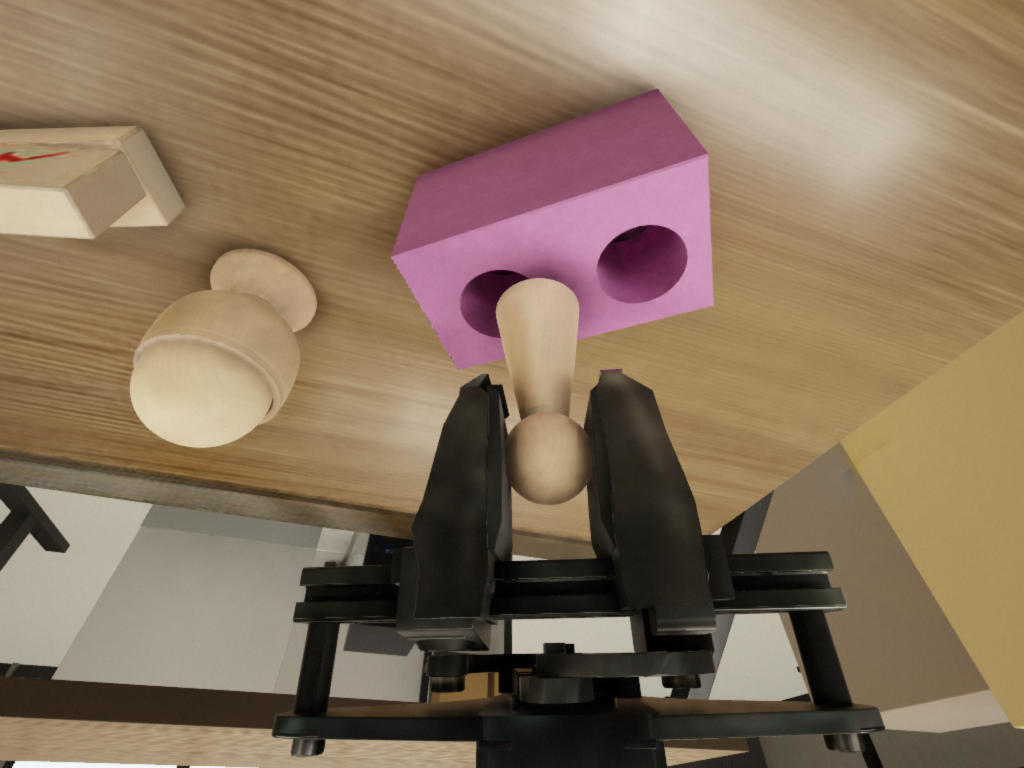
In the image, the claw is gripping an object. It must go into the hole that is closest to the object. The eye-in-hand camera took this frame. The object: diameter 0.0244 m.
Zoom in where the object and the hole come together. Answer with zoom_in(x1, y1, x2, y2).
zoom_in(290, 240, 680, 630)
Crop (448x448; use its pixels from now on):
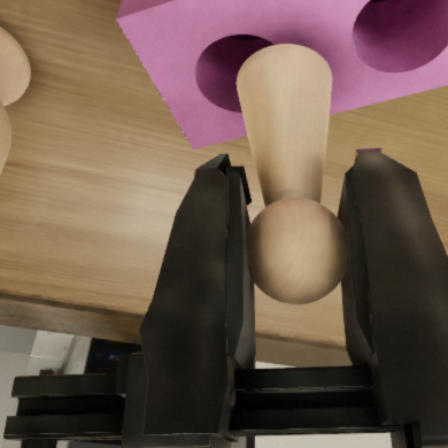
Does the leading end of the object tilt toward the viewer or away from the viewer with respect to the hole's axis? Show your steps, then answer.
If it were straight, the object would be seen about 37° from end-on
It's seen about 40° from end-on
Its tail end leans 40 - 37 = 3° away from the viewer, so its leading end points toward the viewer
Final answer: toward
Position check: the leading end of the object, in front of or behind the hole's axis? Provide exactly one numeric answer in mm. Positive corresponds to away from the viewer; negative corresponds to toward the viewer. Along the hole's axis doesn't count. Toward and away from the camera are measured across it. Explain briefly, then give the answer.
Leading end at [284, 82], hole at [243, 75]
Gap along the axis ≈ 4.7 mm
Pushed straight in, it lands at [283, 71]
Its miss has a component of 3.2 px toward the viewer
Scale that way ≈ 3.11 px/mm
Offset = 3.2 / 3.11 = 1.0 mm
Final answer: -1.0
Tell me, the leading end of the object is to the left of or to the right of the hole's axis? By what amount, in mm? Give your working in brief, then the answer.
Leading end at [284, 82], hole at [243, 75]
Gap along the axis ≈ 4.7 mm
Pushed straight in, it lands at [283, 71]
Its miss has a component of 40.5 px to the right
Scale that way ≈ 3.81 px/mm
Offset = 40.5 / 3.81 = 10.6 mm
Final answer: 10.6 mm right
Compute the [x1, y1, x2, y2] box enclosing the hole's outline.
[195, 34, 290, 112]
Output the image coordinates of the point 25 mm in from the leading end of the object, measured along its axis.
[289, 154]
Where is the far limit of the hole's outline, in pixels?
[245, 112]
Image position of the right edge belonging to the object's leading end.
[331, 81]
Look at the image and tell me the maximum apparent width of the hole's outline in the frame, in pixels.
96
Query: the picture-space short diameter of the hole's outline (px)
78
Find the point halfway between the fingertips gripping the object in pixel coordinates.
[291, 179]
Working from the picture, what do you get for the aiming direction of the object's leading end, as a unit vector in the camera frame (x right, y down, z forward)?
[-0.01, -0.75, 0.66]
